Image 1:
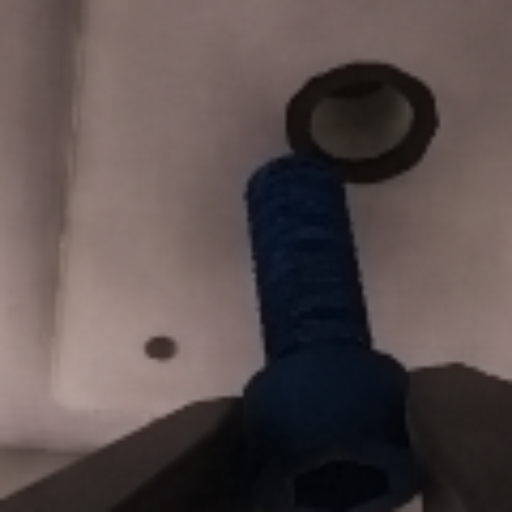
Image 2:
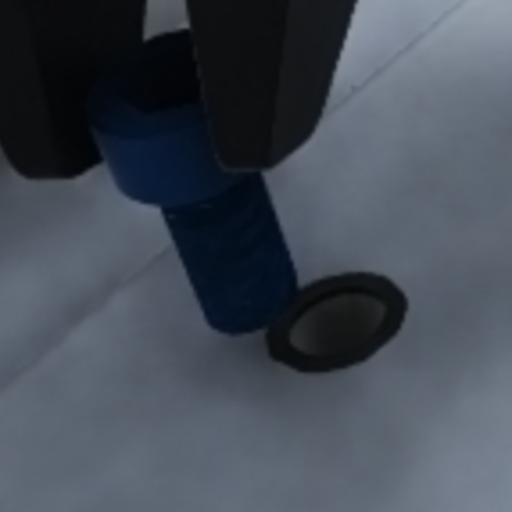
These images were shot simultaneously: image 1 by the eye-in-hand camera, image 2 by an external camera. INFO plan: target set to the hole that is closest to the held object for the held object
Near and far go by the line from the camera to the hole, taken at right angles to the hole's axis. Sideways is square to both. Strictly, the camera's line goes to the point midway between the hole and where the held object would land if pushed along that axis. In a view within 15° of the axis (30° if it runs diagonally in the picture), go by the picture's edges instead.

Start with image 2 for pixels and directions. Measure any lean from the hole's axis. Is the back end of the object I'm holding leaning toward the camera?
Yes.

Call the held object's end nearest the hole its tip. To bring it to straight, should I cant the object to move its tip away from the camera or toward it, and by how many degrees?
Tip toward the camera, 9.8°

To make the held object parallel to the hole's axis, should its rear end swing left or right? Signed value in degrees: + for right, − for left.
4.1

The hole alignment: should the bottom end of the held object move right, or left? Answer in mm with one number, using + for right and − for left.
6.6

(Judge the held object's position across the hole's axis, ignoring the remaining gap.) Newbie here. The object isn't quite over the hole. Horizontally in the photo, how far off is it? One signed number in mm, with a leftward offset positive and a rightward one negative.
+6.6 mm
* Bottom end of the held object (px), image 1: [293, 188]
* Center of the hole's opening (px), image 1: [361, 125]
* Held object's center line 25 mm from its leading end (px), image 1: [334, 450]
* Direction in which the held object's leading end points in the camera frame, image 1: [-0.08, -0.79, 0.61]
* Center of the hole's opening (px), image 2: [337, 319]
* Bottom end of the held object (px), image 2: [253, 299]
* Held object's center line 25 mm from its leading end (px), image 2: [179, 106]
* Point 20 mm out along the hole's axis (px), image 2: [299, 145]
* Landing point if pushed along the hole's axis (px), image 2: [262, 335]
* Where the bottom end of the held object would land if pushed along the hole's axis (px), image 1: [290, 156]
